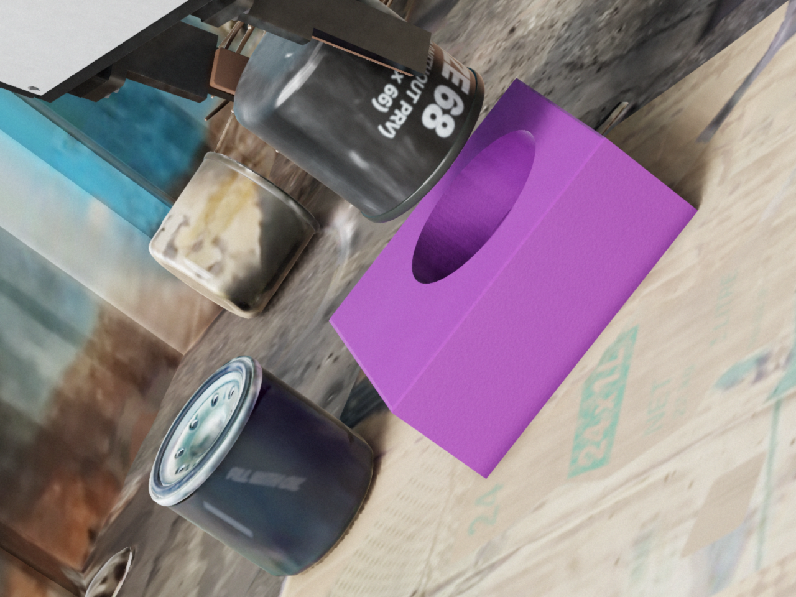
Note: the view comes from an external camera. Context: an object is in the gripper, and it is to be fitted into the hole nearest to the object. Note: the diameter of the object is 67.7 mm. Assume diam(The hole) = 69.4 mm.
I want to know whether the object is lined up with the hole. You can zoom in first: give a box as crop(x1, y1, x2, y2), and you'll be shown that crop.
crop(170, 0, 640, 470)
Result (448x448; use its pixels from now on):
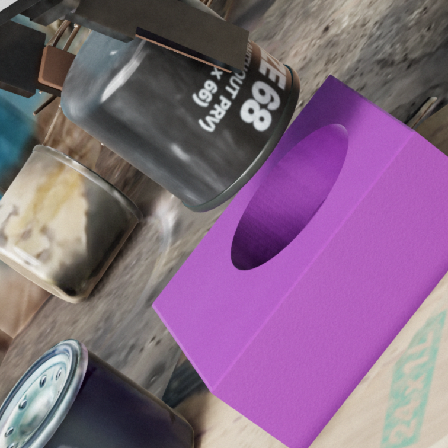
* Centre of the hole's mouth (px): x=288, y=196
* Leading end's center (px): x=245, y=142
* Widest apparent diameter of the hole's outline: 178 px
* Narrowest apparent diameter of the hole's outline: 61 px
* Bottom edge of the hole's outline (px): x=235, y=267
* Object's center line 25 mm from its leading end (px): x=196, y=106
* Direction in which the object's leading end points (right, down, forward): [0.76, 0.54, 0.37]
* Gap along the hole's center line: 26.2 mm
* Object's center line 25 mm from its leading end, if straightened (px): x=196, y=105
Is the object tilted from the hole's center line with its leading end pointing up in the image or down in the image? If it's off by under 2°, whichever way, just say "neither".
neither
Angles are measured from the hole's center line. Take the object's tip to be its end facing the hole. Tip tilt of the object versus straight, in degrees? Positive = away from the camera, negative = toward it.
+1.7°
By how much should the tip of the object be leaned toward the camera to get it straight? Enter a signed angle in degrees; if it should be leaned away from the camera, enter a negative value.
1.7°
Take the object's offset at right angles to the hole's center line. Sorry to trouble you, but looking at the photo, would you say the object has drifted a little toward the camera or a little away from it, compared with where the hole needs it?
away
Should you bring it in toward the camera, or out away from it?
In toward the camera
